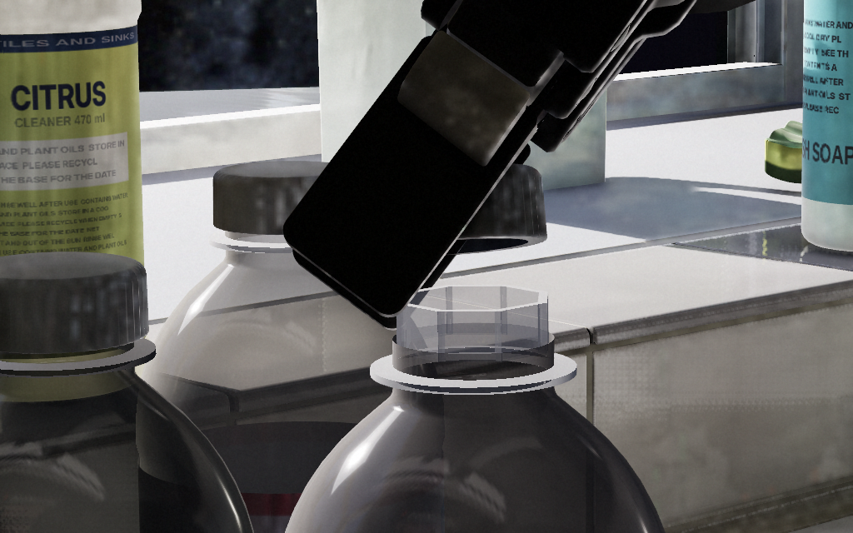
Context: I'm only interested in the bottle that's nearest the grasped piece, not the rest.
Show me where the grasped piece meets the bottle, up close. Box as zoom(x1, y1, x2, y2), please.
zoom(270, 80, 590, 400)
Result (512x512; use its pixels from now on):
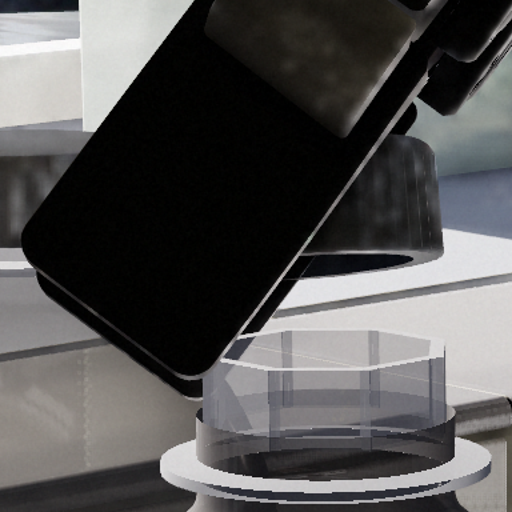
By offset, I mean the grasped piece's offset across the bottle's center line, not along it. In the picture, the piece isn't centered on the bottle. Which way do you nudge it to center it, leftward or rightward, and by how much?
Rightward, 3 mm
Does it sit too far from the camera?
Yes.
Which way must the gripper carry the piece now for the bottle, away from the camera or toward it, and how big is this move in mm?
Toward the camera, 4 mm.
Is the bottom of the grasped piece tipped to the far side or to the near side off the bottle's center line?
Near side
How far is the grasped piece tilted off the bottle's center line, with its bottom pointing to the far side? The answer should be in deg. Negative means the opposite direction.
-14
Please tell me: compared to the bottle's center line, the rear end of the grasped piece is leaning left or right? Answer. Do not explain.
Left
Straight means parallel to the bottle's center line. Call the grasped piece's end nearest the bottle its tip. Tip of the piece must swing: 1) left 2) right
1
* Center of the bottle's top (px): [324, 347]
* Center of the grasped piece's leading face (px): [290, 268]
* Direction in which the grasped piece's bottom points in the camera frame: [0.07, 0.99, -0.08]
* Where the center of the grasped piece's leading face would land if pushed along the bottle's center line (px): [290, 340]
